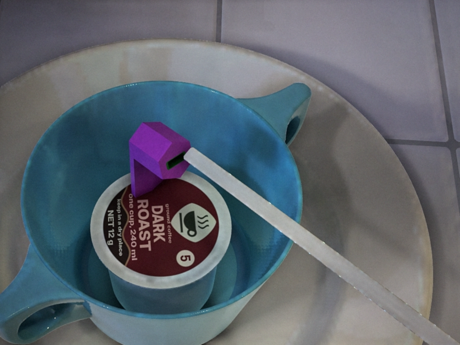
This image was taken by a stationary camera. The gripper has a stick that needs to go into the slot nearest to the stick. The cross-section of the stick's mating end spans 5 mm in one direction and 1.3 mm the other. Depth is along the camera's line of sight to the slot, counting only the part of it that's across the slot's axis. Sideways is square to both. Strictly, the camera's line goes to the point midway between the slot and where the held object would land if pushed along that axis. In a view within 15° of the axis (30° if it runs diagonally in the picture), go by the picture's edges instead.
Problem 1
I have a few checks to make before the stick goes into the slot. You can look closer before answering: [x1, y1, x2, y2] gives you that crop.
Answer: [150, 110, 250, 210]
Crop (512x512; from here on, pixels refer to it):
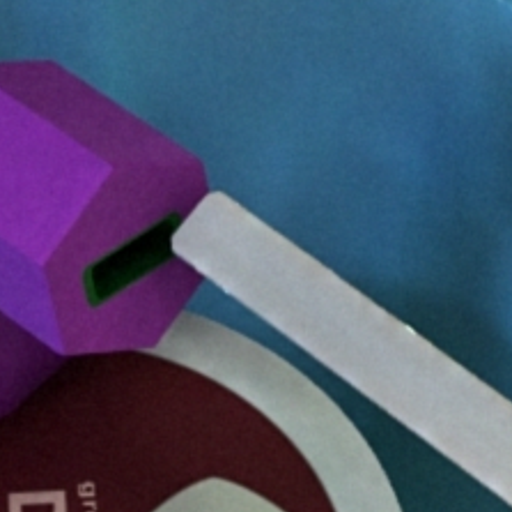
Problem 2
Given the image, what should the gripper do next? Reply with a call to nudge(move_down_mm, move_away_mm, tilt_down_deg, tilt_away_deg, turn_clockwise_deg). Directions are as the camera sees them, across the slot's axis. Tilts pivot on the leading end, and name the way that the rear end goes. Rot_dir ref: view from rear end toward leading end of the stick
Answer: nudge(4.2, 0.3, -2, 0, 27)
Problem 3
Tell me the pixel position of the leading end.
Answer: (194,219)
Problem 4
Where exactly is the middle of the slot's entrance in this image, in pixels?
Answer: (134,259)
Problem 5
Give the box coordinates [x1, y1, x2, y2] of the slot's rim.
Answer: [89, 216, 178, 302]
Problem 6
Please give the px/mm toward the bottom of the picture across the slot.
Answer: 15.8
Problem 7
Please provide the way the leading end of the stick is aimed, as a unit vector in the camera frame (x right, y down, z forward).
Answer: [-0.62, -0.46, 0.63]
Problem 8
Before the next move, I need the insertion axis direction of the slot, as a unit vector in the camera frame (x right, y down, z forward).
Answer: [-0.64, -0.43, 0.63]
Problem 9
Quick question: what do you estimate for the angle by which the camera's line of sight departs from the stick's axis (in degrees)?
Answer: 48
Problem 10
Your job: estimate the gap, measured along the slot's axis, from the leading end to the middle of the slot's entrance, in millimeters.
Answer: 2.6
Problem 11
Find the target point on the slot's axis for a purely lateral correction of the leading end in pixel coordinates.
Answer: (159,276)
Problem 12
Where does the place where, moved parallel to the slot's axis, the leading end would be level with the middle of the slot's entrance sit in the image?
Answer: (169,202)
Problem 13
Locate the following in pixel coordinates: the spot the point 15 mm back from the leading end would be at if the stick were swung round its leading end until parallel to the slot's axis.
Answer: (345,322)
